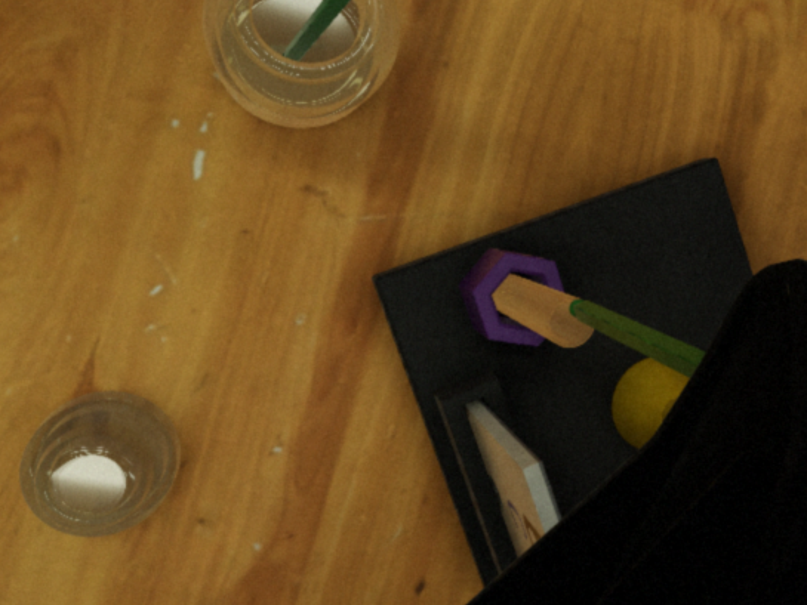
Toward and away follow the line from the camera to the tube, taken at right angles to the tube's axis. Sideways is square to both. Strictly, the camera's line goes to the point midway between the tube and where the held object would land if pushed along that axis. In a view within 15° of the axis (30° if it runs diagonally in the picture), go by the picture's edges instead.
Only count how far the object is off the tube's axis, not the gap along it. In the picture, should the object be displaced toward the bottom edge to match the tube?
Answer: Yes
